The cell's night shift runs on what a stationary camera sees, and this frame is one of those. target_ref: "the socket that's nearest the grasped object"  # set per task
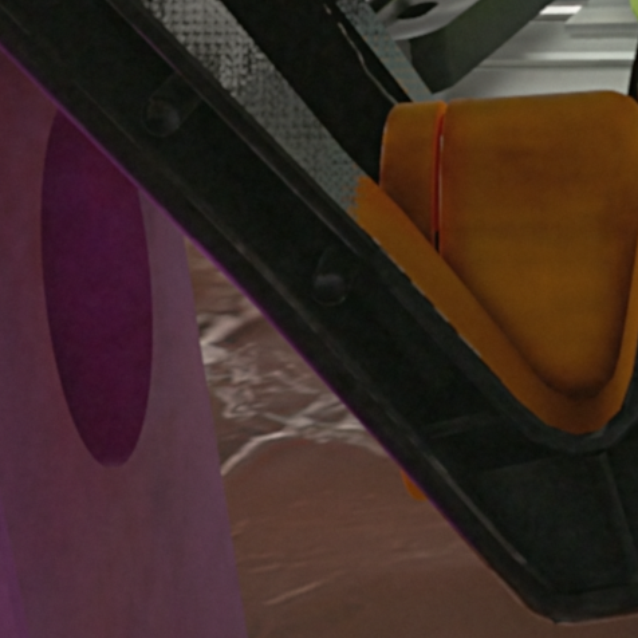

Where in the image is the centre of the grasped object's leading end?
(406, 303)
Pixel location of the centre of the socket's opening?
(102, 277)
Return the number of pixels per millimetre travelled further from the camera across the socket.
3.4
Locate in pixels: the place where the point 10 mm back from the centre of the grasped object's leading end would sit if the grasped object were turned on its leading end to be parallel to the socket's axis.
(541, 291)
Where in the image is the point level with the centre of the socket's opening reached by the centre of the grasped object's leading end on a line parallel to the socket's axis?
(98, 328)
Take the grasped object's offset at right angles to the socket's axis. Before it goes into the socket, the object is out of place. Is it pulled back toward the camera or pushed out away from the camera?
Pulled back
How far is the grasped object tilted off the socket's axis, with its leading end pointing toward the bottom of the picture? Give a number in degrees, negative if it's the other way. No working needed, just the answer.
-1
